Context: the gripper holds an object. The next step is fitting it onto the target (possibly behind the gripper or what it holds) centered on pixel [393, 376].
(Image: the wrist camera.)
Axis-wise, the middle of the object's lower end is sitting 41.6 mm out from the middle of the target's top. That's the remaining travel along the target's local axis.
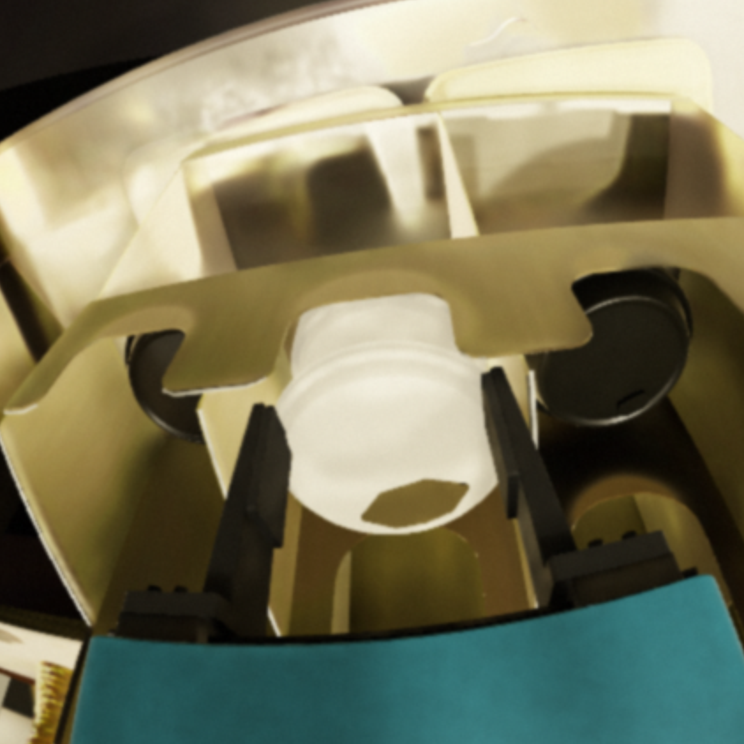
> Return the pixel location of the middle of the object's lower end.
(391, 445)
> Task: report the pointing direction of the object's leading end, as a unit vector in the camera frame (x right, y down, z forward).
[-0.05, -0.52, 0.85]
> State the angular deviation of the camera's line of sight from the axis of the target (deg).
38
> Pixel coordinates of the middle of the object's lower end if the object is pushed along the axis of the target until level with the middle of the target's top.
(392, 376)
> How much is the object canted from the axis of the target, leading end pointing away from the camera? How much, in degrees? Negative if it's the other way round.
4
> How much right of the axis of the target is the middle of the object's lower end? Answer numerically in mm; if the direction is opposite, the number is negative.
-0.3
